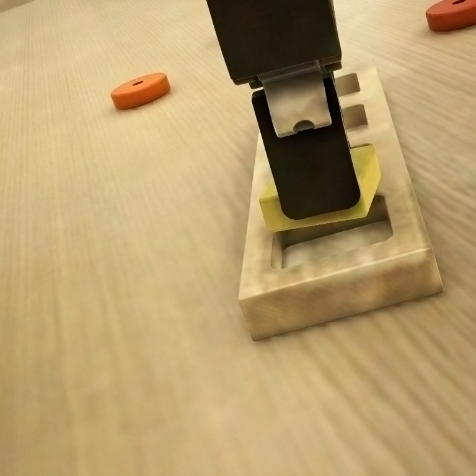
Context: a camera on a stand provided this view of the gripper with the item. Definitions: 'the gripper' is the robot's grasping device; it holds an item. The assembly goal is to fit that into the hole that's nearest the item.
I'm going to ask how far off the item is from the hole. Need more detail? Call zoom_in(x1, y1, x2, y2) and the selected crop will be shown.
zoom_in(180, 120, 430, 370)
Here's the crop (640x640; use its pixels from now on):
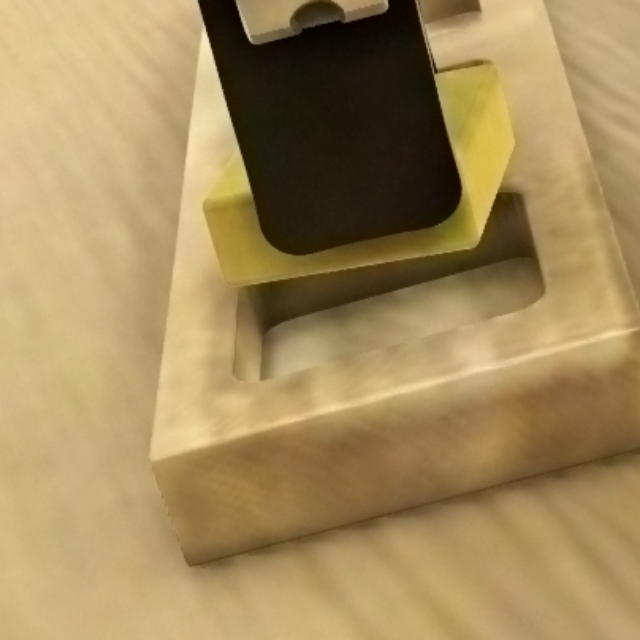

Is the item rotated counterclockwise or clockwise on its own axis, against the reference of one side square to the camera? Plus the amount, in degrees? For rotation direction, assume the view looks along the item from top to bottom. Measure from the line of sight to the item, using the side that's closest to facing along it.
16° clockwise

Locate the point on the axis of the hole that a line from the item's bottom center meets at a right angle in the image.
(365, 223)

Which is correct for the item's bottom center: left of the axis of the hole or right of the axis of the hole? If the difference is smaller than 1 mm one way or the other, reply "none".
Right

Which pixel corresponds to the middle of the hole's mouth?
(383, 281)

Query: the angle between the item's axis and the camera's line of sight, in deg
71

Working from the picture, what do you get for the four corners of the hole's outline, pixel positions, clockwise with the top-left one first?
(239, 263), (522, 183), (549, 302), (231, 388)

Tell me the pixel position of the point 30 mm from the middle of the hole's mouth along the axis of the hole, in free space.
(308, 45)

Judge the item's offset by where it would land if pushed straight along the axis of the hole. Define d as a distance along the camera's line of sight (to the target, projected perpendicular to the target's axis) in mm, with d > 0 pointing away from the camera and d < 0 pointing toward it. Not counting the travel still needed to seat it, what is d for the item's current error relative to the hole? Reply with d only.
0.9

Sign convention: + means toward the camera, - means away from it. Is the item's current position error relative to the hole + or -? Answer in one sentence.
The error is -.

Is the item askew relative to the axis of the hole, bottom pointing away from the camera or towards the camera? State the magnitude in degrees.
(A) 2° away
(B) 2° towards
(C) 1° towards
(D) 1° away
B

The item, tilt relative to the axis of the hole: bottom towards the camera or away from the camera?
Towards

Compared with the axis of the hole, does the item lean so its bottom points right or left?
Left

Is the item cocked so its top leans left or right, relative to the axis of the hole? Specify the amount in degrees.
2° right

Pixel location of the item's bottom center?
(375, 217)

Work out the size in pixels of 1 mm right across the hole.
8.6

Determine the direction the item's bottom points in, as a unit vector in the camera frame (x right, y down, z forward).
[0.27, 0.90, 0.34]

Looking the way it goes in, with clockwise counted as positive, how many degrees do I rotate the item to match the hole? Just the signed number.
-11

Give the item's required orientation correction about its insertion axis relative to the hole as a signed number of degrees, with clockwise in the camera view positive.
-11°
